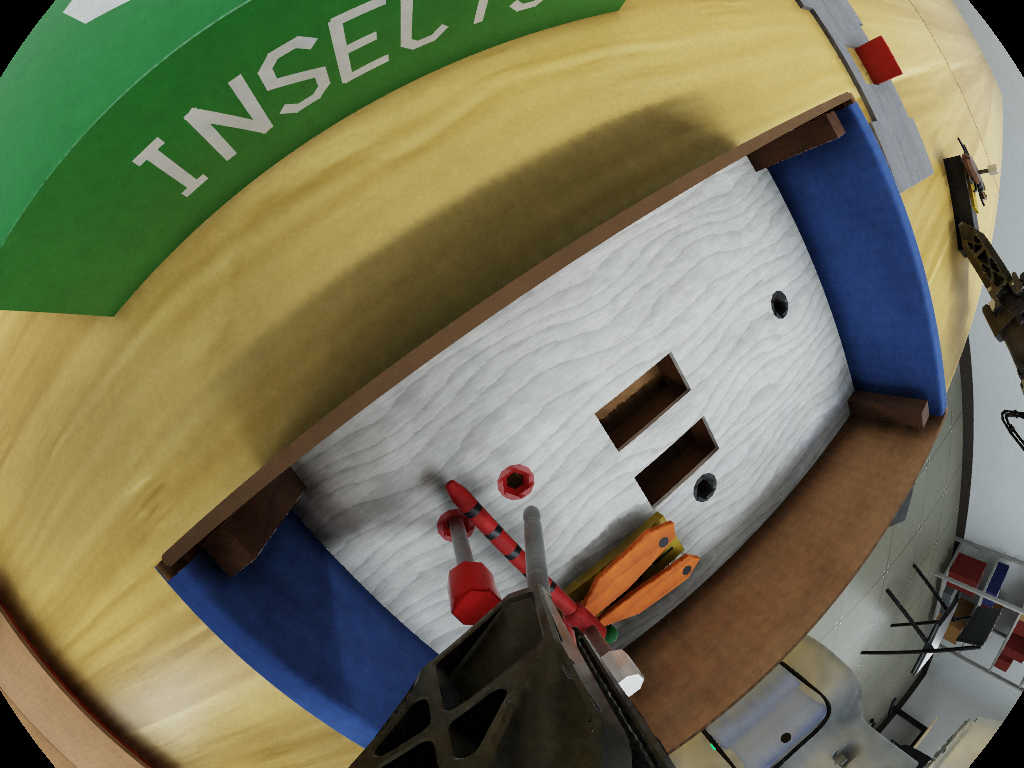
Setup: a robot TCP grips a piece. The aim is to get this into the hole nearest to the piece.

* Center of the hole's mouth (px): (516, 482)
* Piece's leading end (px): (530, 507)
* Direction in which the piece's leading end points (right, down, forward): [-0.01, -0.23, 0.97]
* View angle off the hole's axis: 23°
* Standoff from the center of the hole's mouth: 13 mm
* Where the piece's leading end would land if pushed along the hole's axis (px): (518, 489)
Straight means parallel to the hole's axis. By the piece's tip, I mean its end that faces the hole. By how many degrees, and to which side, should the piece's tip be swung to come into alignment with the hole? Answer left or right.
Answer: 12 degrees, left
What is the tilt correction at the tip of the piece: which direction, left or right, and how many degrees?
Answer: Left, 12°
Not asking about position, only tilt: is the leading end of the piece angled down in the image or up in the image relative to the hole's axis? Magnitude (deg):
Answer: 8° up
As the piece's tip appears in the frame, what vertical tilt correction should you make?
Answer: Tip tilted down
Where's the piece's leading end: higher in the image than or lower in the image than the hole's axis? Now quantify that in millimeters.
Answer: 2 mm lower
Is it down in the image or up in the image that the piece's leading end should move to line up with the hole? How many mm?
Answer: 2 mm up
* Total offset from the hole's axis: 2 mm
